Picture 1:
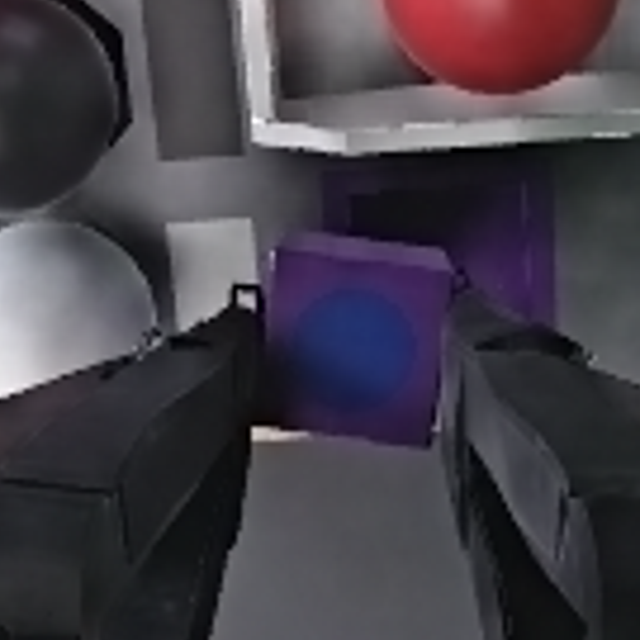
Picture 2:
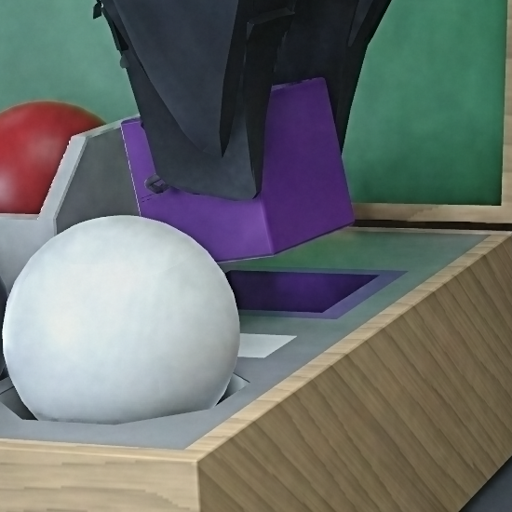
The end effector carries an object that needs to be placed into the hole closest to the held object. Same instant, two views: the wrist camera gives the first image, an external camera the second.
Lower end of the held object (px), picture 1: (354, 318)
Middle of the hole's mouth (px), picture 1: (440, 274)
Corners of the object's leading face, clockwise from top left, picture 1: (284, 227), (446, 249), (424, 408), (264, 386)
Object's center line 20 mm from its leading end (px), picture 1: (353, 347)
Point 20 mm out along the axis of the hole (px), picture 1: (449, 323)
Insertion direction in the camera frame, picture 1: [0.03, -0.28, 0.96]
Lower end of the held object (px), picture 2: (255, 247)
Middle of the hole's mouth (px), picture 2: (274, 290)
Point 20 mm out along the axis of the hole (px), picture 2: (267, 159)
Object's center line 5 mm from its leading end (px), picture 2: (247, 214)
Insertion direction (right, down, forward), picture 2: [0.05, 0.99, 0.16]
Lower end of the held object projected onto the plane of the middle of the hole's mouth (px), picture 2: (258, 309)
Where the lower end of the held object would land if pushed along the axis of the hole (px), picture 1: (355, 296)
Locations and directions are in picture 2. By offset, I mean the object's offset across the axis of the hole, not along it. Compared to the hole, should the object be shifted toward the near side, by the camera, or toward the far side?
Toward the far side, 12 mm.
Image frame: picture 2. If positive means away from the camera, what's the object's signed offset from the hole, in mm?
-12 mm
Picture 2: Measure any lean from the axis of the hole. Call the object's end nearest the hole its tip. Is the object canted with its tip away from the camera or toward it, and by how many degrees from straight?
Tip toward the camera, 4.7°
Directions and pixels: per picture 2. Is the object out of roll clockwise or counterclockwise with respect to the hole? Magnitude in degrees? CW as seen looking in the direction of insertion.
Clockwise, 10.6°
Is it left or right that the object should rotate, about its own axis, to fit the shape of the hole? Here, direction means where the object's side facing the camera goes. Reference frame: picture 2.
Right
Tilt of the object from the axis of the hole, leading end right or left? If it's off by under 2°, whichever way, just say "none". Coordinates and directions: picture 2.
Right
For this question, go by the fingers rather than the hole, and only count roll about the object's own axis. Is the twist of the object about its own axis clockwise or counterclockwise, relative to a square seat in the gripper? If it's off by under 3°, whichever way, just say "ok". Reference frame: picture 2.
Clockwise
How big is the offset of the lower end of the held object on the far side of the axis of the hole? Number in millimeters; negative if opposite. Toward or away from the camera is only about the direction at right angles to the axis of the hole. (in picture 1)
2
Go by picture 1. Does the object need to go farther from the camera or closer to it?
Closer to the camera, by 2 mm.
